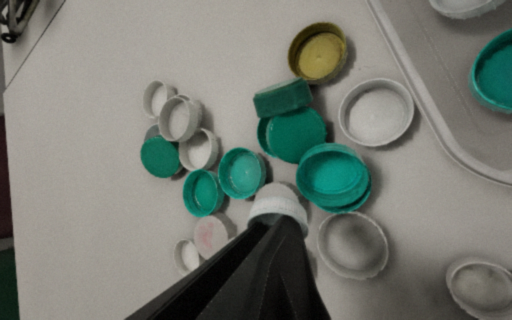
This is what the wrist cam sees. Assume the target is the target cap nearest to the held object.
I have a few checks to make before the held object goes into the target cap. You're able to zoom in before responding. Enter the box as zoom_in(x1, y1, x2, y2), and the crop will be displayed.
zoom_in(170, 10, 390, 230)
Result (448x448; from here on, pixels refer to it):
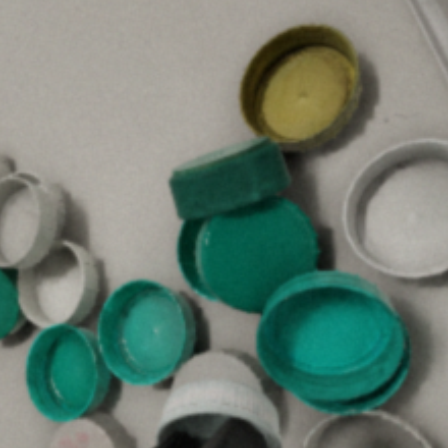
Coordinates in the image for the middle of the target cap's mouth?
x=327, y=347
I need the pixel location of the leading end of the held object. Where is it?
x=220, y=410
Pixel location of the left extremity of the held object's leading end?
x=165, y=407
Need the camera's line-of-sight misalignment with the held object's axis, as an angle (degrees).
55.4
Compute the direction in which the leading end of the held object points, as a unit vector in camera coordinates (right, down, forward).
[0.14, -0.68, 0.72]
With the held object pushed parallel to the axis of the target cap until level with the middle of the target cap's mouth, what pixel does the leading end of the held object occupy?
x=238, y=327
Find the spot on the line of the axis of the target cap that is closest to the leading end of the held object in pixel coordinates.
x=331, y=438
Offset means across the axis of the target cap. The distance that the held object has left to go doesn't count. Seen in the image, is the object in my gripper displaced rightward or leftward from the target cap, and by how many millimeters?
Leftward, 25.4 mm
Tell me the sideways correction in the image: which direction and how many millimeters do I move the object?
Right, 25.4 mm
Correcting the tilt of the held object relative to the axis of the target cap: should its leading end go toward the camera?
No
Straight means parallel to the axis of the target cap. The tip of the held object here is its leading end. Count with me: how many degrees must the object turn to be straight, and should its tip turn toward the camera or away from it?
10.9 degrees, away from the camera.
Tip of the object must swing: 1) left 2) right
2
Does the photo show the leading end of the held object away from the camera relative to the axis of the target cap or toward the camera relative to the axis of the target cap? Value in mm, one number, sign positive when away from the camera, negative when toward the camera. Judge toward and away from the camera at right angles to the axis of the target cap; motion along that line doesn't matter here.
-4.1
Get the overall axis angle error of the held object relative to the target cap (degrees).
11.8
